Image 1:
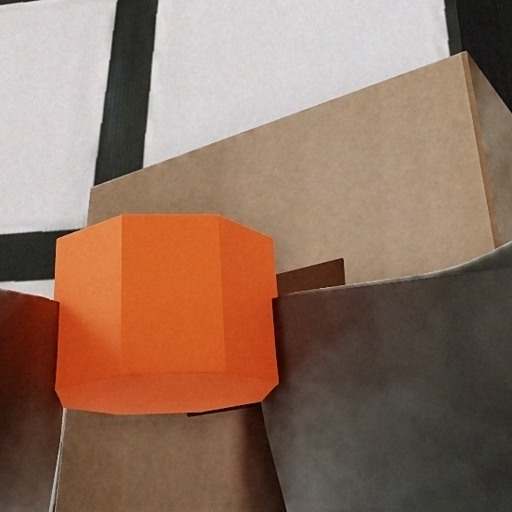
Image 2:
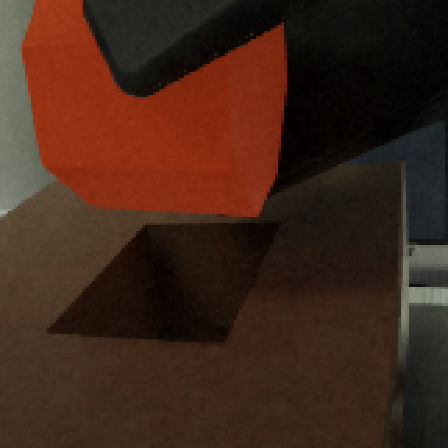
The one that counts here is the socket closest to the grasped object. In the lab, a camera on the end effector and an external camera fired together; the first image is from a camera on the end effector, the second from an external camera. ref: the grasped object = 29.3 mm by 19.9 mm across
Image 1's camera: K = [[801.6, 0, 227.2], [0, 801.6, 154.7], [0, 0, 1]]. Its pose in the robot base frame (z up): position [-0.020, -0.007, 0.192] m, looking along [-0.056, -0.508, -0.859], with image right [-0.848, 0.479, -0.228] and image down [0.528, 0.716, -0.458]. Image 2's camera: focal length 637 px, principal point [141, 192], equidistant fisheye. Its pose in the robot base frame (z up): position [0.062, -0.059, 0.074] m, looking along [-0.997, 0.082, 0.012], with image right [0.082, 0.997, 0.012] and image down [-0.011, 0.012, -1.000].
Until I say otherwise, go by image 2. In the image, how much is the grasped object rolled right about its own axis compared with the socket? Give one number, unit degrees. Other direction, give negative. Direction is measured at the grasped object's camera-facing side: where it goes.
0.1

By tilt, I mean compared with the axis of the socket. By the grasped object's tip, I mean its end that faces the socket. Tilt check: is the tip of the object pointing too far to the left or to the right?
left

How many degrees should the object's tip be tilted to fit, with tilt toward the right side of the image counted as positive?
4.0°

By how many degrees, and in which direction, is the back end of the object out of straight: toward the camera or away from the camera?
4.7°, toward the camera

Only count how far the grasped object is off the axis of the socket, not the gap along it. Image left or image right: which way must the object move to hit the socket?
Image left

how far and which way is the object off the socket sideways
3.0 mm right
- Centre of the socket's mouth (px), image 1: [263, 338]
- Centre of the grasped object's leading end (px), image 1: [230, 338]
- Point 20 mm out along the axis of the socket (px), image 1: [188, 302]
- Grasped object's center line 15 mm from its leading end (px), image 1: [163, 321]
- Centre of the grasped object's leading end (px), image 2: [186, 189]
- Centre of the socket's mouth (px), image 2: [176, 271]
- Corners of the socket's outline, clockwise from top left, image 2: [145, 224], [281, 221], [223, 343], [44, 332]
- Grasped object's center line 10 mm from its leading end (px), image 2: [178, 108]
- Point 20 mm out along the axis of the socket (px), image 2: [147, 116]
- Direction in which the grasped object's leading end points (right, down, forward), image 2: [0.11, 0.91, 0.39]
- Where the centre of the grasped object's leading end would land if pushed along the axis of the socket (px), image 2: [200, 268]
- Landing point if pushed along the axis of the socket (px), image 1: [268, 355]
